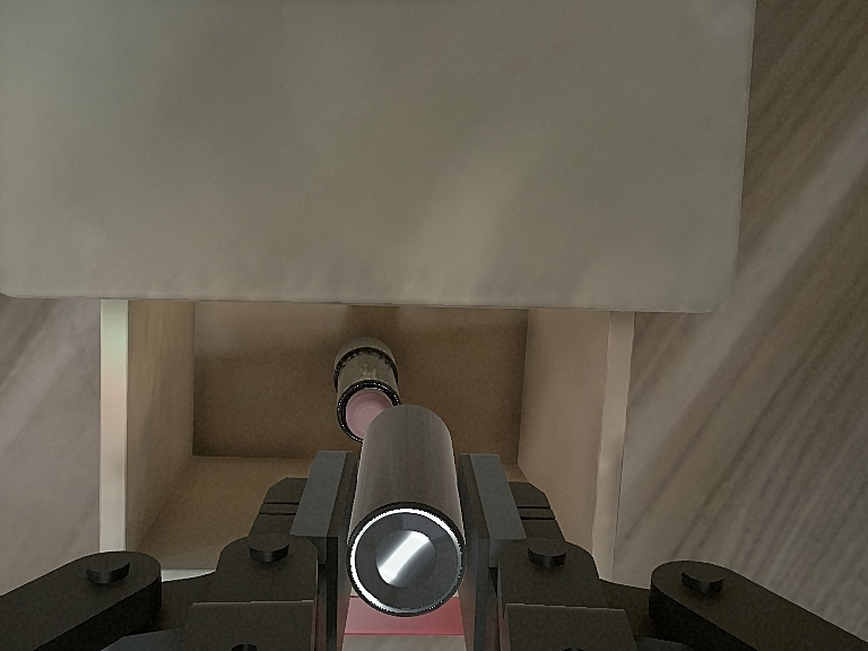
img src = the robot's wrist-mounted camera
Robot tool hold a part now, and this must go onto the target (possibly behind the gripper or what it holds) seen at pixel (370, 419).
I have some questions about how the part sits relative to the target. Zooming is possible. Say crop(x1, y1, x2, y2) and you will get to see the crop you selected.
crop(310, 350, 500, 540)
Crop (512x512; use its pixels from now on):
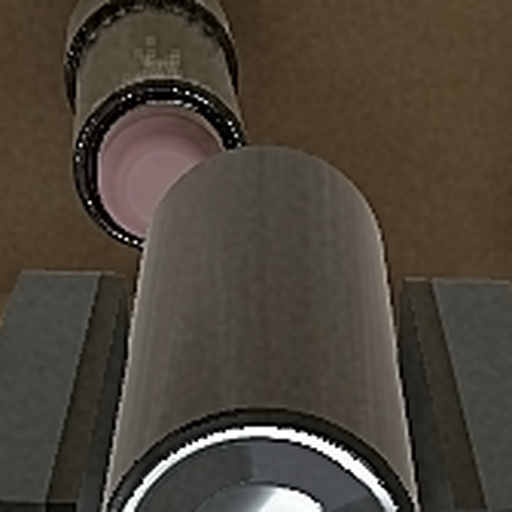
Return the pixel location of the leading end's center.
(263, 261)
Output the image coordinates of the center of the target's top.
(164, 185)
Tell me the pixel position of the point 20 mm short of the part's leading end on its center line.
(262, 348)
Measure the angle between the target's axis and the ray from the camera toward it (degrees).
13
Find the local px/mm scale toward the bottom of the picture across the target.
11.2
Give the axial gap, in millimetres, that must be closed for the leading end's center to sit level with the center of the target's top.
Can't tell exactly from nearly end-on: probably 7 to 29 mm. A look from the side would settle it.
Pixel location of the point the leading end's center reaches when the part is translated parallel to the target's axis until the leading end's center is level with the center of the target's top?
(246, 187)
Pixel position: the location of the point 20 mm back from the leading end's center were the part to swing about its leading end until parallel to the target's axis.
(280, 337)
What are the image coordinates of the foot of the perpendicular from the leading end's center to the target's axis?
(170, 259)
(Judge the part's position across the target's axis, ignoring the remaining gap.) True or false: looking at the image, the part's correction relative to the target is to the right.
False
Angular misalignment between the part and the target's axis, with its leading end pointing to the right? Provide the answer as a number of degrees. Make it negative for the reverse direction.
4
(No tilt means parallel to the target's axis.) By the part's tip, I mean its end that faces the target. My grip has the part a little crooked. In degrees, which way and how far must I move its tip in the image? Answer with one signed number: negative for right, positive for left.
4°
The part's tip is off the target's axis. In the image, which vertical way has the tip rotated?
Up
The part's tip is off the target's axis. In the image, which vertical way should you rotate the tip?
Down
